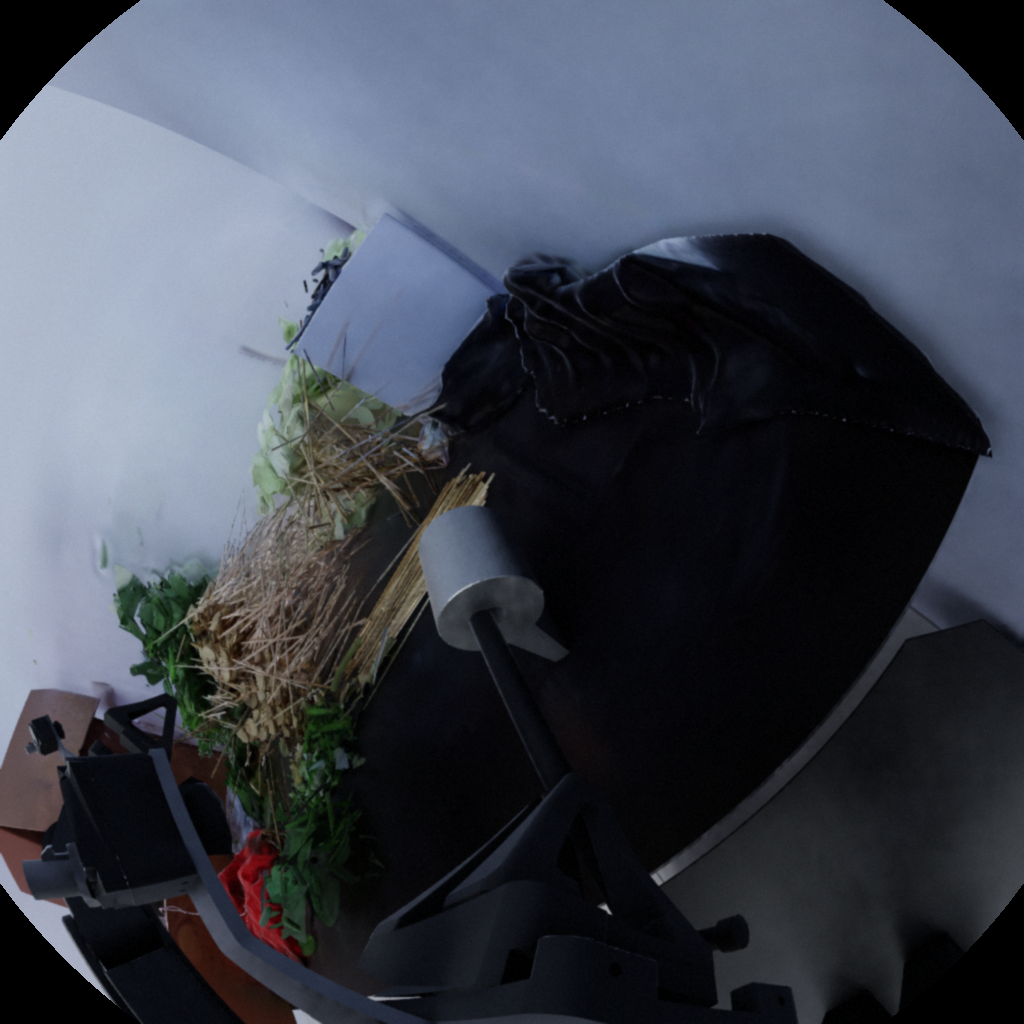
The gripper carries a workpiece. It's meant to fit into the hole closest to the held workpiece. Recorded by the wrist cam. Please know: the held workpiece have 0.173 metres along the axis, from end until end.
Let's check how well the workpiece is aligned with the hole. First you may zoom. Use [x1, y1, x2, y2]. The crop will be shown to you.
[410, 570, 550, 710]
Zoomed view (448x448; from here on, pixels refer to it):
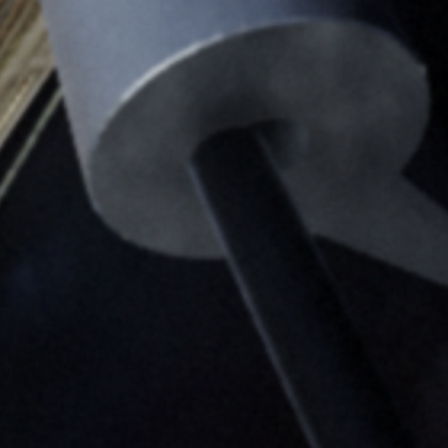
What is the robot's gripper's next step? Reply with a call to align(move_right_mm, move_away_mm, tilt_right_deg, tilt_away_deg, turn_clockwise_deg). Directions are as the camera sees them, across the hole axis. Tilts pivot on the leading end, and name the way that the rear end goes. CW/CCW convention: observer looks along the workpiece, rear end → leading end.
align(5.7, 8.9, -4, 3, 0)
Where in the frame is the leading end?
(227, 157)
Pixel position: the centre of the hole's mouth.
(264, 150)
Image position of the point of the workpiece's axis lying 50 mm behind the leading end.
(352, 424)
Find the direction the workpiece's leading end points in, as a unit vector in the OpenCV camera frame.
[-0.36, -0.52, 0.77]
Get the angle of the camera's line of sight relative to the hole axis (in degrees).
52 degrees
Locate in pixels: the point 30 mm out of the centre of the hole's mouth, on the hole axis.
(323, 302)
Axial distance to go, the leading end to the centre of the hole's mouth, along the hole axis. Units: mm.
5.7 mm
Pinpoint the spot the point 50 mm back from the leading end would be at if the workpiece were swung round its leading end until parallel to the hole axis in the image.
(332, 440)
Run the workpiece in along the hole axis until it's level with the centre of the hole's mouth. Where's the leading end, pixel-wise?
(217, 129)
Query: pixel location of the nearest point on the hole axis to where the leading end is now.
(274, 177)
